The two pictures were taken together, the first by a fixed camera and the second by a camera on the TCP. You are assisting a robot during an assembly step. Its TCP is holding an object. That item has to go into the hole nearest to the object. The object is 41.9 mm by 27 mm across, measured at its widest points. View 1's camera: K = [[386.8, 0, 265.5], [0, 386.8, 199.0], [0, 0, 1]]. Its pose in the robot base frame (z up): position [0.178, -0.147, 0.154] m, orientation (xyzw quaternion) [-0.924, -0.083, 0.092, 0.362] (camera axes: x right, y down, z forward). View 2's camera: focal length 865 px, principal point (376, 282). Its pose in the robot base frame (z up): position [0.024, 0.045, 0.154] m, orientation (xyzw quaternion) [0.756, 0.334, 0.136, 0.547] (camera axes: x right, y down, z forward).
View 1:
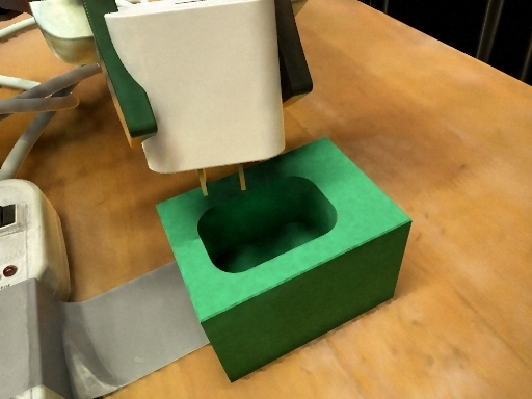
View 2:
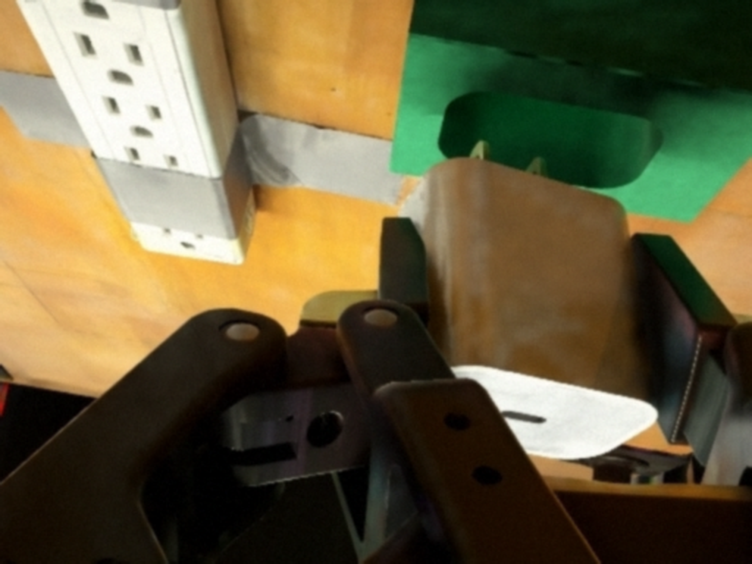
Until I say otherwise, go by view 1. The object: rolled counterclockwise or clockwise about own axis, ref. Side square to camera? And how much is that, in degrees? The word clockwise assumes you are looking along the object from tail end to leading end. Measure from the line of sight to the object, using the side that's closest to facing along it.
3 degrees clockwise
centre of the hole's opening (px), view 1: (266, 219)
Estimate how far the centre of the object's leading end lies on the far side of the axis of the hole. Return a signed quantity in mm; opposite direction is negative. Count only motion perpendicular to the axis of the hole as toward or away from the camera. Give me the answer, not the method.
8
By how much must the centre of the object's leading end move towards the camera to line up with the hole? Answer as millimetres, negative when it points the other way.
8
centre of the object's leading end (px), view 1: (224, 190)
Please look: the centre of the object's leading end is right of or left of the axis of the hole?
left
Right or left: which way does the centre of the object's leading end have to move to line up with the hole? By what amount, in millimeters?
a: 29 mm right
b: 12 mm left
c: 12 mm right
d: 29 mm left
c
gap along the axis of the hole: 11 mm
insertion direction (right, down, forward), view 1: [0.11, 0.68, 0.72]
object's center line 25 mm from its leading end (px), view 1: (212, 121)
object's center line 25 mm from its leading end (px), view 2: (513, 256)
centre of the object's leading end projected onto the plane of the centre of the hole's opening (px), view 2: (512, 110)
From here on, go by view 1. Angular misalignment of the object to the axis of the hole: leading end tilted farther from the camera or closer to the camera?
closer
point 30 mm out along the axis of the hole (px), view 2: (532, 269)
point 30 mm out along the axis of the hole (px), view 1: (255, 153)
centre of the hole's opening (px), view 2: (545, 143)
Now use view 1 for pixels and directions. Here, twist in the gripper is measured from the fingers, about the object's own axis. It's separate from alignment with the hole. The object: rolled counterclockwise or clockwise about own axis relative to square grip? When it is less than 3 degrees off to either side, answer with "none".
clockwise
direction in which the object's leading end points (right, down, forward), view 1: [0.09, 0.83, 0.54]
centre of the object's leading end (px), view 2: (506, 155)
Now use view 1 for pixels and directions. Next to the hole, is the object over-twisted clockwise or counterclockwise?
clockwise
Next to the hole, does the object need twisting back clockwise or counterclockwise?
counterclockwise
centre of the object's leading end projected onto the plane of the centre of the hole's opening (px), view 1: (230, 211)
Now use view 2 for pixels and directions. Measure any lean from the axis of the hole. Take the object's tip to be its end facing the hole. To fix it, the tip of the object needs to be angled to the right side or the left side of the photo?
It needs to be angled to the right side.
